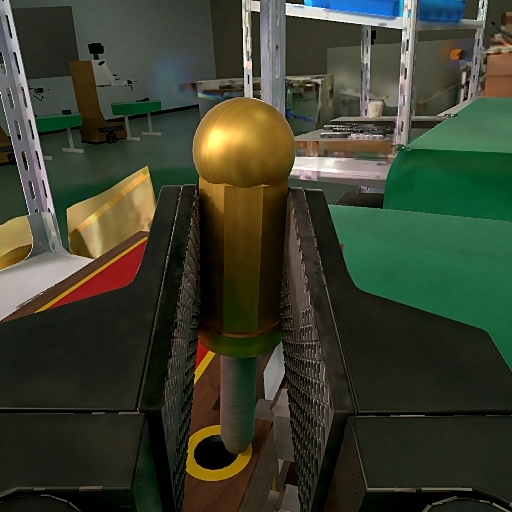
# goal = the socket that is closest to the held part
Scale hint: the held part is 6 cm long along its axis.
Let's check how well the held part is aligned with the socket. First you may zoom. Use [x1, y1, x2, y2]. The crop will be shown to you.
[130, 292, 350, 512]
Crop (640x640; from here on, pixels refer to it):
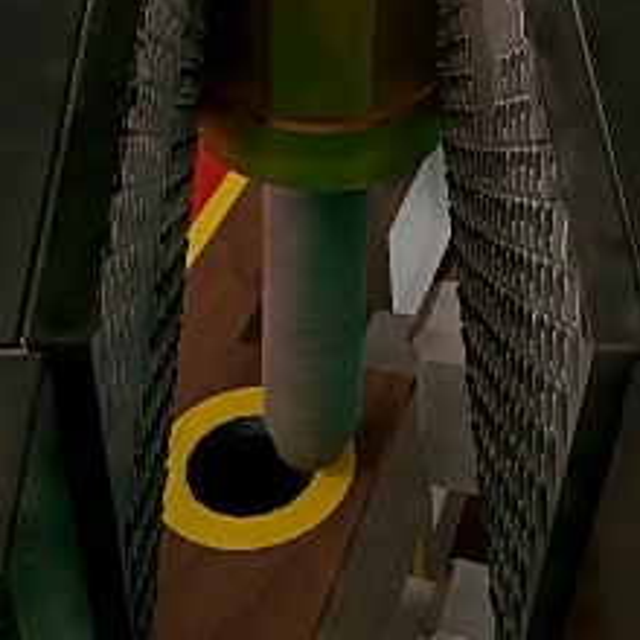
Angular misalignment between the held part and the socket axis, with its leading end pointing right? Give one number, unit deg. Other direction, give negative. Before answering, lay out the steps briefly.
Leading end at (310, 448)
30 mm back along its center line: (321, 23)
If it were straight, that would be at (269, 24)
The difference has a component of 51.2 px right
At about 18.69 px/mm, that's 51.2 / 18.69 = 2.7 mm
Its top leans asin(2.7 / 30) = 5° that way, so its leading end points left
Answer: -5
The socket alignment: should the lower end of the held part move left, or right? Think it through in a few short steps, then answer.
Leading end at (310, 448), socket at (251, 462)
Gap along the axis ≈ 1.0 mm
Pushed straight in, it lands at (311, 460)
Its miss has a component of 59.9 px right
Scale that way ≈ 16.07 px/mm
Offset = 59.9 / 16.07 = 3.7 mm
Answer: left
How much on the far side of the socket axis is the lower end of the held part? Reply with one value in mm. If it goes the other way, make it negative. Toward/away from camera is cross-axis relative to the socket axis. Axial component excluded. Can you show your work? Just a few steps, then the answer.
Leading end at (310, 448), socket at (251, 462)
Gap along the axis ≈ 1.0 mm
Pushed straight in, it lands at (311, 460)
Its miss has a component of 6.7 px to the near side
Scale that way ≈ 12.32 px/mm
Offset = 6.7 / 12.32 = 0.5 mm
Answer: -0.5
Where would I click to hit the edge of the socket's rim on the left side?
(193, 471)
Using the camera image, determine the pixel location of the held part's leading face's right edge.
(350, 445)
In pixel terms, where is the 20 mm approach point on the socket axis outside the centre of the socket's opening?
(220, 197)
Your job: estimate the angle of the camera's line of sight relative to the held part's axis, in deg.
44
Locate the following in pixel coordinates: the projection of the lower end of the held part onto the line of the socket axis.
(250, 450)
